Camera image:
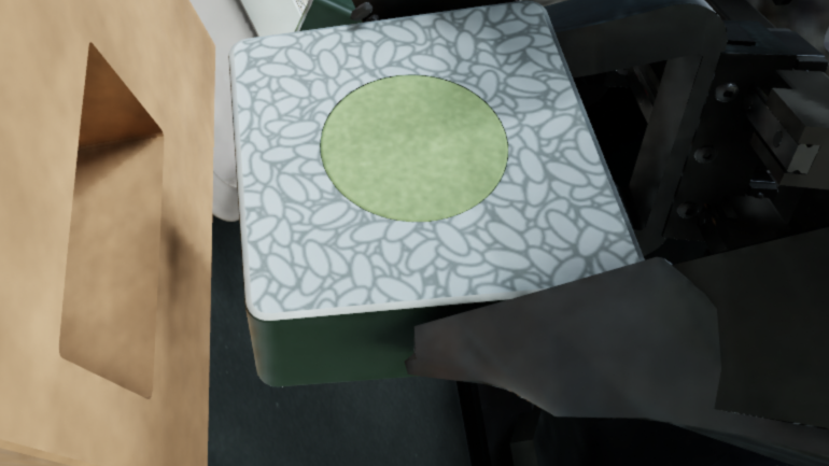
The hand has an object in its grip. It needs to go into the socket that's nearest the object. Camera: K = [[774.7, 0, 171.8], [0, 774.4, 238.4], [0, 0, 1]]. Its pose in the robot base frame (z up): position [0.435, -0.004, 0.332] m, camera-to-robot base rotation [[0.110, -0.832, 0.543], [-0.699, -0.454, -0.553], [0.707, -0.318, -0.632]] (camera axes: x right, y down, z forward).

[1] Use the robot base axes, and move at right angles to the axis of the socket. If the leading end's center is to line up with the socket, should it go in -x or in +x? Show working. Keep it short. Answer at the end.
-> Move down in the image ≈ -0.7 mm, along [-0.80, -0.56, -0.24]
Move away from the camera ≈ 1.9 mm, along [0.60, -0.73, -0.31]
x: -0.7 × -0.8 + 1.9 × 0.6 = 1.7 mm
=> +x
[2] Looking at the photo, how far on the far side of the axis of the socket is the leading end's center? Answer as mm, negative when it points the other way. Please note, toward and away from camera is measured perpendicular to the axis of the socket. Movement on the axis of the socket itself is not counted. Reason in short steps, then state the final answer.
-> Leading end at (242, 213), socket at (121, 224)
Gap along the axis ≈ 16.8 mm
Pushed straight in, it lands at (115, 230)
Its miss has a component of 6.2 px towards the camera
Scale that way ≈ 3.35 px/mm
Offset = 6.2 / 3.35 = 1.9 mm
=> -1.9
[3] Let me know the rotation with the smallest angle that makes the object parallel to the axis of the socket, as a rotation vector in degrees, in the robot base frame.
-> [-13, -6, -3]
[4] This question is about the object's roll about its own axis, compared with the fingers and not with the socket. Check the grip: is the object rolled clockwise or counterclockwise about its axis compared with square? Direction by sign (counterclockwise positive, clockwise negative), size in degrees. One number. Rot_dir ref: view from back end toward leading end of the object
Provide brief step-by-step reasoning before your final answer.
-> Across its leading end, its midline runs from (234, 94) to (252, 358)
Square in the fingers, that would run from (233, 87) to (253, 363)
So it's rolled about 5° clockwise
=> -5
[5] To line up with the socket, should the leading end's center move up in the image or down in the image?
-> up
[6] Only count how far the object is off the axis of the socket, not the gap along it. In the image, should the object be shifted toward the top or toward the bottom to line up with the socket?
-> Toward the top
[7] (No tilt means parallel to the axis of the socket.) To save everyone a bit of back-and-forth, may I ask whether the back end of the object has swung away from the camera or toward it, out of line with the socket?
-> Away
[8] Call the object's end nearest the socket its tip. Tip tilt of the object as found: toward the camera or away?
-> As found, the tip is tilted 14° toward the camera.
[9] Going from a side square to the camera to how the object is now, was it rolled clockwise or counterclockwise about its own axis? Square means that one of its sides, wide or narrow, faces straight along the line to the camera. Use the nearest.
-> clockwise
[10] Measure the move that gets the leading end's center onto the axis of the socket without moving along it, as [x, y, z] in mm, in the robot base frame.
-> [1.7, -1.0, -0.4]
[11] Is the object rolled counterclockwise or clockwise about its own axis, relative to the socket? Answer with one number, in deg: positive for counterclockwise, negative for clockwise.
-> -6
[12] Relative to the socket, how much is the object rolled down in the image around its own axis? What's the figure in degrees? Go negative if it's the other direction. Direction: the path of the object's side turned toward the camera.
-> -6
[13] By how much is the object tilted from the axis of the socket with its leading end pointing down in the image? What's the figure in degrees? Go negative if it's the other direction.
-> -2
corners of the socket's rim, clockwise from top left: (88, 38), (165, 133), (152, 401), (57, 355)
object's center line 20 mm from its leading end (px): (415, 197)
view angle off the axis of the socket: 65 degrees
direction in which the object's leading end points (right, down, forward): [-0.99, 0.09, 0.13]
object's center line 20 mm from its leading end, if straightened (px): (417, 190)
